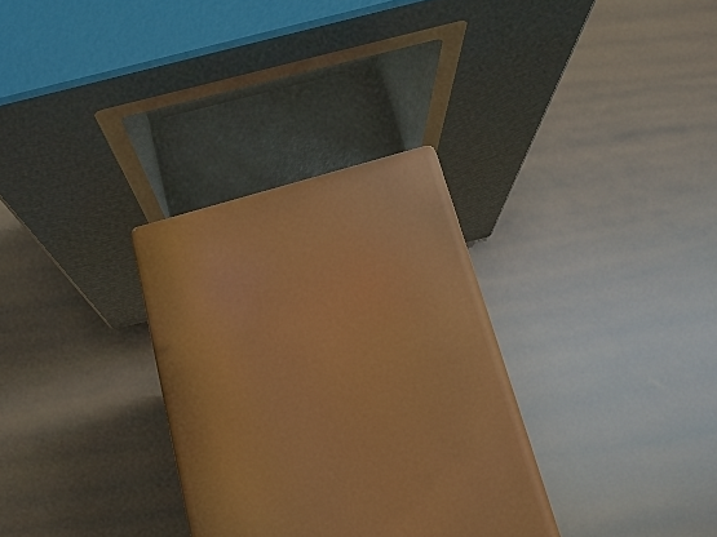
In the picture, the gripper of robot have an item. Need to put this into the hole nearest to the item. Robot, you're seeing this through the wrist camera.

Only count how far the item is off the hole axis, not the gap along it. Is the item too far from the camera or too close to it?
Too far from the camera, by 2.6 mm.
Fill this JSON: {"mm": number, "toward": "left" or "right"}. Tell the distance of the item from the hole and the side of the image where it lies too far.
{"mm": 1.3, "toward": "left"}
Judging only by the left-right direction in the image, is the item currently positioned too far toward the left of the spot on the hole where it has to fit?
Yes
